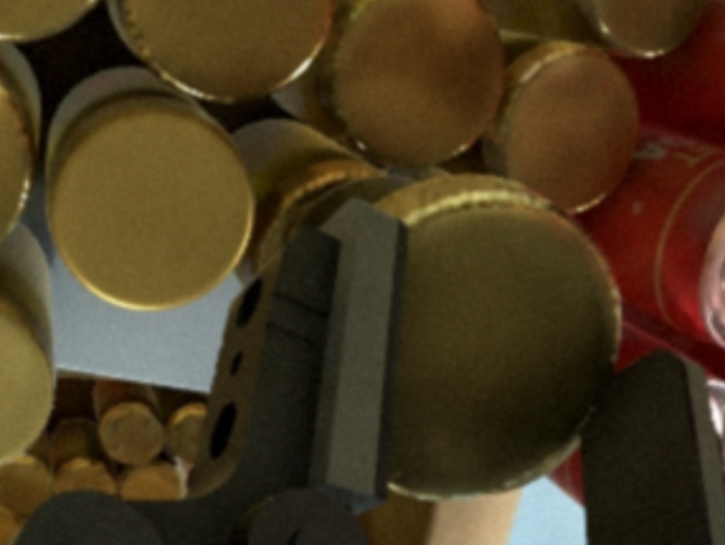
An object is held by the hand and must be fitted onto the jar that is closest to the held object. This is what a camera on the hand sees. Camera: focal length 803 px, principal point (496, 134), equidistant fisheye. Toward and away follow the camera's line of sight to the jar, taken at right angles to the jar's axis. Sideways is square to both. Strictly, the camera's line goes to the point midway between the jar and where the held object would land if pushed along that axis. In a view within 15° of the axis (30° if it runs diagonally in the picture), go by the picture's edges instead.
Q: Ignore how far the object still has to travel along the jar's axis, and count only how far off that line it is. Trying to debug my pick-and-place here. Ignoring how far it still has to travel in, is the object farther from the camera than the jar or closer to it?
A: Closer
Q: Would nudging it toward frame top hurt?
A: Yes
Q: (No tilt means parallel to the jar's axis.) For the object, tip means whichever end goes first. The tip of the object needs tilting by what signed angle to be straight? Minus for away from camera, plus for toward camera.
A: +6°
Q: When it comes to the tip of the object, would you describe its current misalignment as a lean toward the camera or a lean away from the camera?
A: Away
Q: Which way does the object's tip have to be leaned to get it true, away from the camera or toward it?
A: Toward
